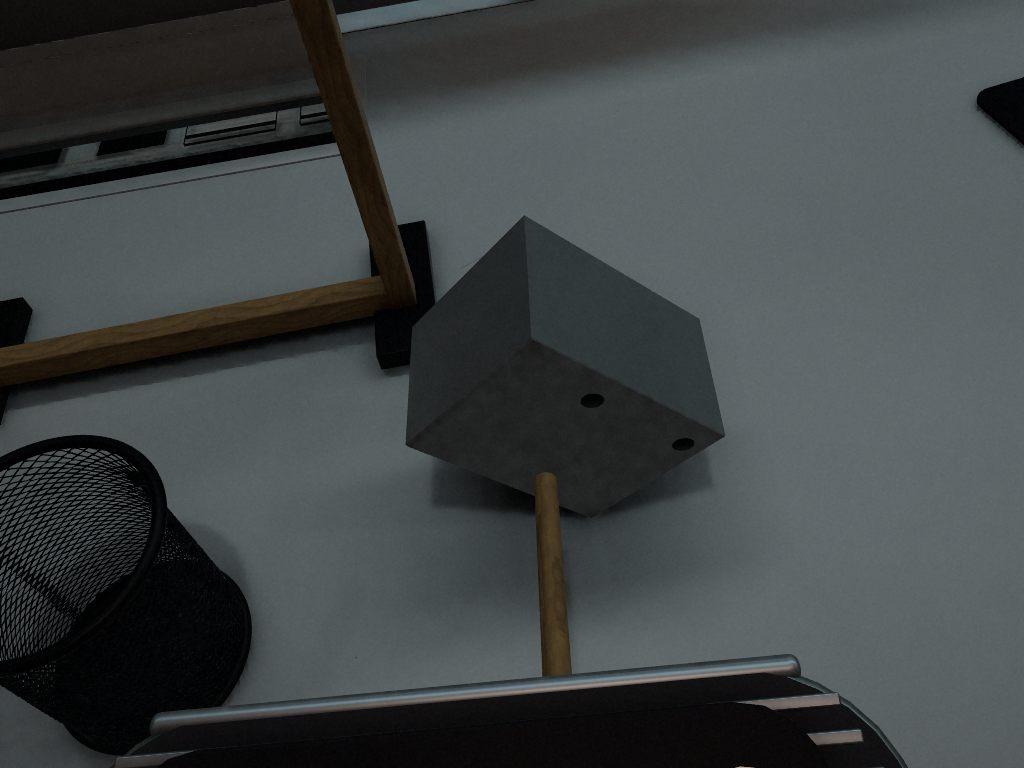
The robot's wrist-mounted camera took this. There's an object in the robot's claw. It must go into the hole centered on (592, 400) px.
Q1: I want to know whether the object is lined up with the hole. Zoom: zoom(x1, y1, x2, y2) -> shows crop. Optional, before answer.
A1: zoom(440, 320, 670, 550)
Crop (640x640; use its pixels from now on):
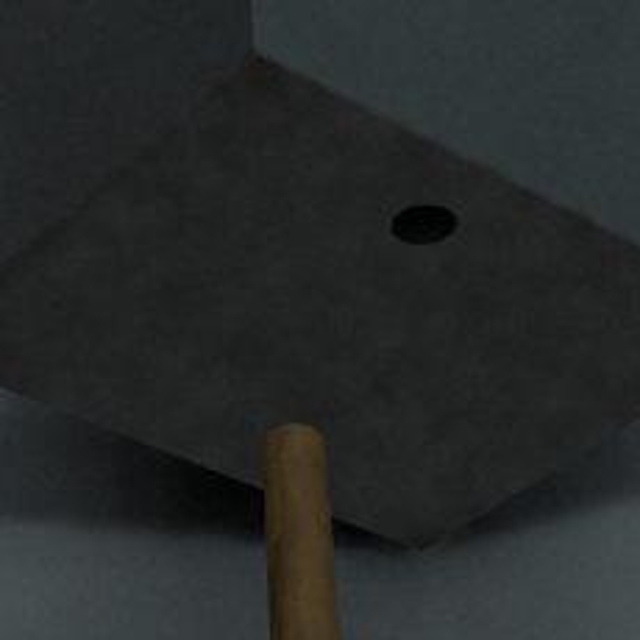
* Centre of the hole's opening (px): [424, 224]
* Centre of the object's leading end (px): [293, 442]
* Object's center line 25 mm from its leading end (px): [301, 577]
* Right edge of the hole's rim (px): [457, 222]
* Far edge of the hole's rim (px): [424, 244]
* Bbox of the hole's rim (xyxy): [391, 204, 456, 244]
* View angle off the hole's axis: 53°
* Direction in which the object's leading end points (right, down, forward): [-0.01, -0.54, 0.84]
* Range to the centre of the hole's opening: 32.1 cm
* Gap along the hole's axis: 3.02 cm
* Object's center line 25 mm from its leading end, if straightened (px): [304, 620]
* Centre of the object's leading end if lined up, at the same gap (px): [445, 416]
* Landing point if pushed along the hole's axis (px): [281, 251]
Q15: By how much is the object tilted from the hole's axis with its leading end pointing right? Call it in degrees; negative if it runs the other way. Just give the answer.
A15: -1
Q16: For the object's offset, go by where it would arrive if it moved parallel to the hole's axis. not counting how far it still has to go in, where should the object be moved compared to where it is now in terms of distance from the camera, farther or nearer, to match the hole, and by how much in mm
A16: nearer, 3.2 mm
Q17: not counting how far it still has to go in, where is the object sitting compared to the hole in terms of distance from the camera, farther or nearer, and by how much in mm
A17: farther, 3.2 mm
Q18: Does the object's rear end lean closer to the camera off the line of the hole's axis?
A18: Yes
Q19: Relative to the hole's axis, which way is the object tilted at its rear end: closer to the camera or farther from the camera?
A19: Closer
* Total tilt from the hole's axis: 19°
